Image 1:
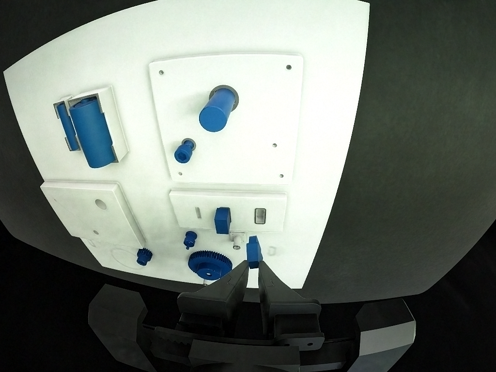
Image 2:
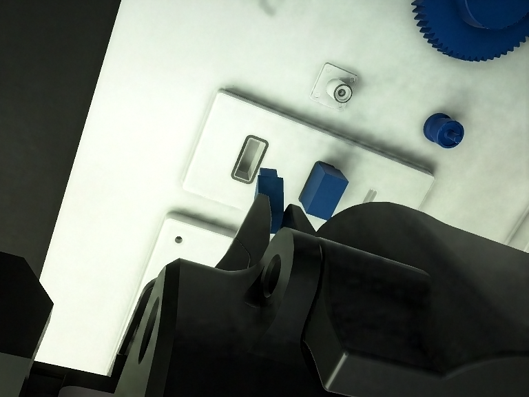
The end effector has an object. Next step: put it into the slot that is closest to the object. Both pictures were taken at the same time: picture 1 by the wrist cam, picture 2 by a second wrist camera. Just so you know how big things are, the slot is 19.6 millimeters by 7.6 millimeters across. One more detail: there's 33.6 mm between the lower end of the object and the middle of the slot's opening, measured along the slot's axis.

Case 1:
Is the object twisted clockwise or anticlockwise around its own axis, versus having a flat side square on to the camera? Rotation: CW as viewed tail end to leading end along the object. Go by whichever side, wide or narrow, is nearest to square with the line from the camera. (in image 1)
Anticlockwise

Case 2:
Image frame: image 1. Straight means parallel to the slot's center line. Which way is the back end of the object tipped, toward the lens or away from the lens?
Toward the lens

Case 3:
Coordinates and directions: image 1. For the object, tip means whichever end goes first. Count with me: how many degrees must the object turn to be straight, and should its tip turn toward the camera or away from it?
8 degrees, toward the camera.

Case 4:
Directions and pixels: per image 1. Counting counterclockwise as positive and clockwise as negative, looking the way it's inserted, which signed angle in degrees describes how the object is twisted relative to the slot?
15°

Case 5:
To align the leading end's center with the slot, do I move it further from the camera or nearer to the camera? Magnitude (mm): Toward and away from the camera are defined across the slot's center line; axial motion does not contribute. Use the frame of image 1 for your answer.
0.2 mm nearer
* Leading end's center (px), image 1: (255, 243)
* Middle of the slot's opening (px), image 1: (260, 216)
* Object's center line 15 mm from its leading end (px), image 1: (254, 255)
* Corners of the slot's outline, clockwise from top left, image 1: (256, 209), (264, 209), (263, 223), (256, 222)
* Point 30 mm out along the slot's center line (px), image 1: (259, 240)
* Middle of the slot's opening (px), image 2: (249, 160)
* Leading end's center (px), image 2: (264, 188)
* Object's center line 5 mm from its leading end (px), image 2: (265, 194)
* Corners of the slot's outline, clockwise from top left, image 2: (250, 138), (265, 143), (249, 180), (234, 175)
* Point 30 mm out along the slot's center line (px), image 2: (255, 182)
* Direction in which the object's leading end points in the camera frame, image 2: [-0.06, -0.50, 0.87]
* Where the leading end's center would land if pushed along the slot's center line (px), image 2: (256, 162)
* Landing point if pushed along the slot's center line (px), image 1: (256, 216)
